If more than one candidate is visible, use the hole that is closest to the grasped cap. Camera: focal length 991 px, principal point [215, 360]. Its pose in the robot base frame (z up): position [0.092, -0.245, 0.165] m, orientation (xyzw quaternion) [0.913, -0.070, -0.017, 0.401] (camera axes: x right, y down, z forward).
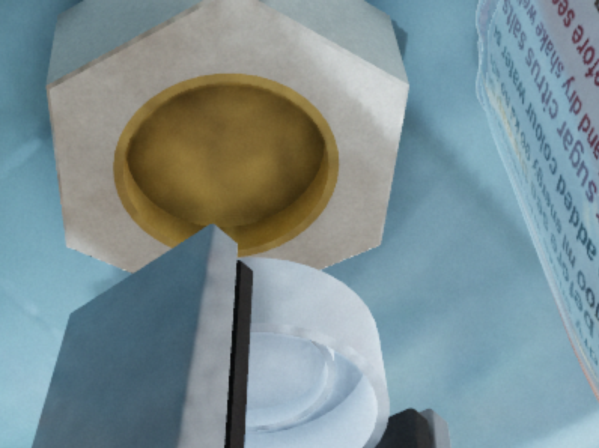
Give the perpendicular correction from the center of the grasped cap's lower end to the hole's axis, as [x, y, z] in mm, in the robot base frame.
[-2.8, -11.2, 0.0]

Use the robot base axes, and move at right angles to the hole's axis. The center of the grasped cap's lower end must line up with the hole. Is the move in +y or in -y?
-y

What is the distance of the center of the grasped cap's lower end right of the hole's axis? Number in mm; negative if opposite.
+1.9

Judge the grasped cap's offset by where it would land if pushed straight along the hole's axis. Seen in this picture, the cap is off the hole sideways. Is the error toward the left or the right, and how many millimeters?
Toward the right, 1.9 mm

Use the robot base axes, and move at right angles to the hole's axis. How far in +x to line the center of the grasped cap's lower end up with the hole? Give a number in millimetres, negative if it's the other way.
-2.8

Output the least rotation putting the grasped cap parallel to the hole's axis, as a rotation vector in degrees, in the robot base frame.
[0, 1, 0]

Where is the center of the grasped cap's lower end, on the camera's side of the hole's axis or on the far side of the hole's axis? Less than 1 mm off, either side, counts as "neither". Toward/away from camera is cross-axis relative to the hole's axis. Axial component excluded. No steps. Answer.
camera's side

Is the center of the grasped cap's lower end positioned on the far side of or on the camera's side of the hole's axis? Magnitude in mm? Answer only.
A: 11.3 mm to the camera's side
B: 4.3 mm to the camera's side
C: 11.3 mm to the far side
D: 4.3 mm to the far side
A

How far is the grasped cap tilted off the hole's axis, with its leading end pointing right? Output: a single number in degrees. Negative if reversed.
+1

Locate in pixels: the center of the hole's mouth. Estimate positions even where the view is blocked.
[226, 173]

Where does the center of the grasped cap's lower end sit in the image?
[249, 349]

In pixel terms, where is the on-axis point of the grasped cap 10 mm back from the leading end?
[251, 406]

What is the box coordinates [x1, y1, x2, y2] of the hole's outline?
[123, 82, 328, 251]

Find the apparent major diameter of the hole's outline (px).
205 px

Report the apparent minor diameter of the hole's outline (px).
167 px

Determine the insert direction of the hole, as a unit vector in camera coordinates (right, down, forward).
[-0.02, -0.74, 0.68]

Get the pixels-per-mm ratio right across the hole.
5.6

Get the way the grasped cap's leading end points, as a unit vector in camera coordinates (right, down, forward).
[-0.01, -0.73, 0.68]

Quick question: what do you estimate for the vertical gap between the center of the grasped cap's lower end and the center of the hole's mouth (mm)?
54.1 mm

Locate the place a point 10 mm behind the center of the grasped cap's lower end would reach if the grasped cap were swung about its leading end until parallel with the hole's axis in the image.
[252, 407]

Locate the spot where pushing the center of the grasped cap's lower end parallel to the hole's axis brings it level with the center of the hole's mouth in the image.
[233, 118]

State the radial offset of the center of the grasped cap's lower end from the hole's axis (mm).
11.5 mm
